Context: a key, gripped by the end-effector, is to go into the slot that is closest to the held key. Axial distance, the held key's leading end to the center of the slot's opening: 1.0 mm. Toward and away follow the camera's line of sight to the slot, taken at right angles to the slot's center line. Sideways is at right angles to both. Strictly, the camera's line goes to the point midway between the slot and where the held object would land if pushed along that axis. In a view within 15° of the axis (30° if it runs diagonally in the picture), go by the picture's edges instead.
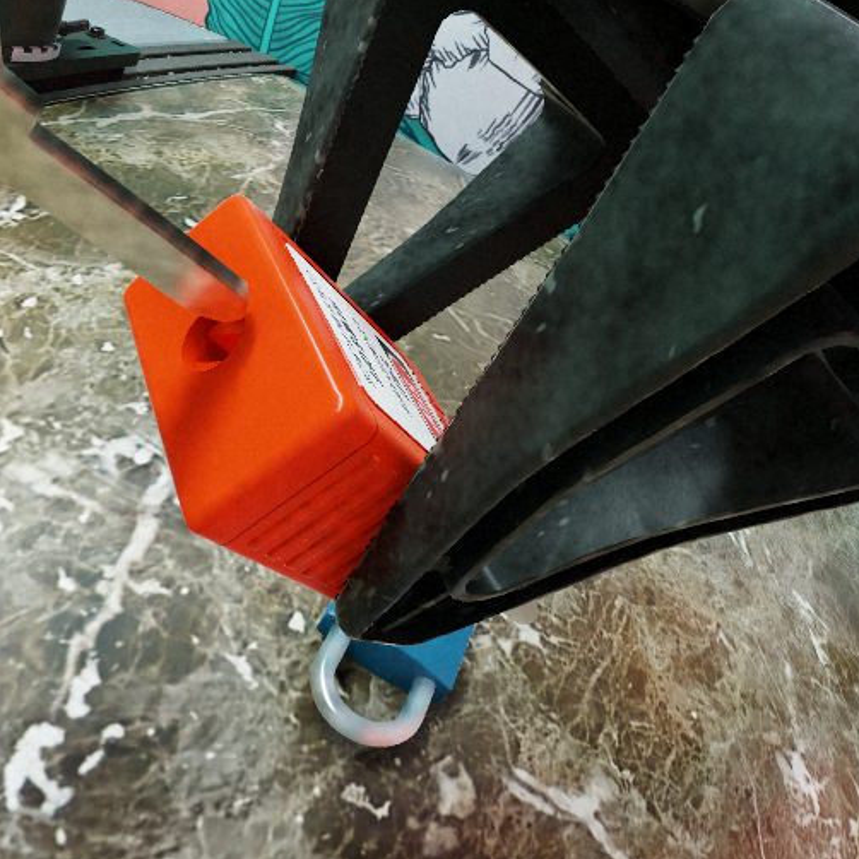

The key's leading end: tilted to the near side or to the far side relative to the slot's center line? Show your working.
If it were straight, the key would be seen about 53° from end-on
It's seen about 57° from end-on
Its back end leans 57 - 53 = 4° to the far side, so its leading end points to the near side
Final answer: Near side
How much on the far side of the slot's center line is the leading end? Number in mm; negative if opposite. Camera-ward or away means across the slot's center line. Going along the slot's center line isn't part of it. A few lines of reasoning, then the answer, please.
Leading end at (237, 312), slot at (212, 336)
Gap along the axis ≈ 1.0 mm
Pushed straight in, it lands at (243, 317)
Its miss has a component of 12.9 px to the near side
Scale that way ≈ 5.91 px/mm
Offset = 12.9 / 5.91 = 2.2 mm
Final answer: -2.2
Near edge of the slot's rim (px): (231, 352)
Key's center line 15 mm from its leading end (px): (128, 230)
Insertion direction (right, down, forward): [0.59, 0.28, 0.76]
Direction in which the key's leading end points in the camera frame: [0.63, 0.32, 0.71]
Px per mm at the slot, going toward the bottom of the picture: 9.6
